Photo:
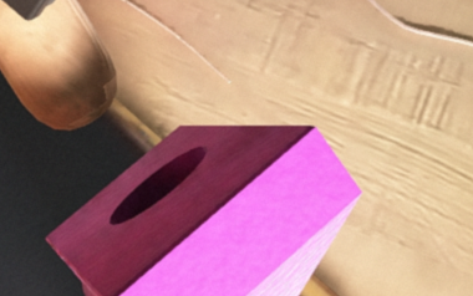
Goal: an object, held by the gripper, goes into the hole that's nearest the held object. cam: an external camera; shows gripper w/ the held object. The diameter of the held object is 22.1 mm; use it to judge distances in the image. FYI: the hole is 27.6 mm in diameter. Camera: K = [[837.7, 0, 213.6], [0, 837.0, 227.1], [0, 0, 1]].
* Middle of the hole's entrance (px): x=157, y=184
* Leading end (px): x=91, y=119
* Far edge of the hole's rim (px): x=150, y=175
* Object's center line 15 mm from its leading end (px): x=55, y=61
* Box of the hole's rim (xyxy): [109, 146, 207, 224]
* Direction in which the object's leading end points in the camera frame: [0.49, 0.81, 0.33]
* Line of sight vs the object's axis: 81°
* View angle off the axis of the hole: 78°
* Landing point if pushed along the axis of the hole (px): x=145, y=186
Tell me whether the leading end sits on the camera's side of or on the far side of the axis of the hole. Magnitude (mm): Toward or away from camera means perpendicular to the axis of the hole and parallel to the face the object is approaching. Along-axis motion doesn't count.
Far side, 6.7 mm
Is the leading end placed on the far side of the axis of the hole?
Yes
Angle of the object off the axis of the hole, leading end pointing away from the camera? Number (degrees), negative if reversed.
3
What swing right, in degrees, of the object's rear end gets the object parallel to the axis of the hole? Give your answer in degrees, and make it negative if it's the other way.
-6
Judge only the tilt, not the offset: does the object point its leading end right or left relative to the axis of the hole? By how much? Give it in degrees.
Left, 6°
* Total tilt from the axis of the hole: 7°
